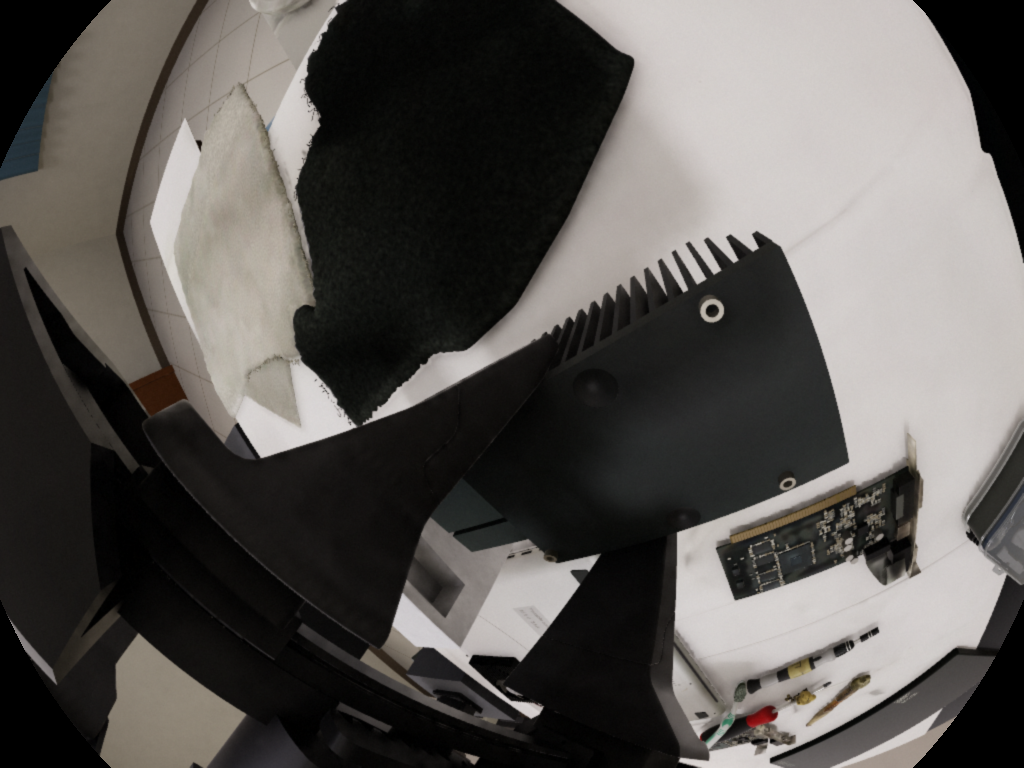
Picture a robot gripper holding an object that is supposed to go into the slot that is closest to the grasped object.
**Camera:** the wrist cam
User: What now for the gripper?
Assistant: Swing the object's rear end 4° away from the camera, pivoting on its leading end. Roll it 10° clockwise, as seen from its rear end. Move the object 2.6 cm down in the image and 0.3 cm away from the camera. Then slide it straight in.
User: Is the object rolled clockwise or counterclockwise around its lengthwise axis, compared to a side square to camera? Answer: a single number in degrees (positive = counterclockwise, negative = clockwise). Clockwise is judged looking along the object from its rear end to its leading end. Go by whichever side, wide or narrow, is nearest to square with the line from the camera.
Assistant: +31
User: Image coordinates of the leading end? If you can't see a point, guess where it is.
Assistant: [433, 493]
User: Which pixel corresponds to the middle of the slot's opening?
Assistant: [416, 560]
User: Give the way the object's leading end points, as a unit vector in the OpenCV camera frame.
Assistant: [-0.72, 0.43, 0.54]
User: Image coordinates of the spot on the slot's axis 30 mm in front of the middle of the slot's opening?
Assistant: [461, 550]
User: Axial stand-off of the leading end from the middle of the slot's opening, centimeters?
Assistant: 2.9 cm
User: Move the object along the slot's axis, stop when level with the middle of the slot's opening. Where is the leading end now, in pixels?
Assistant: [394, 508]
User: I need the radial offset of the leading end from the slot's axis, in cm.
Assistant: 2.6 cm
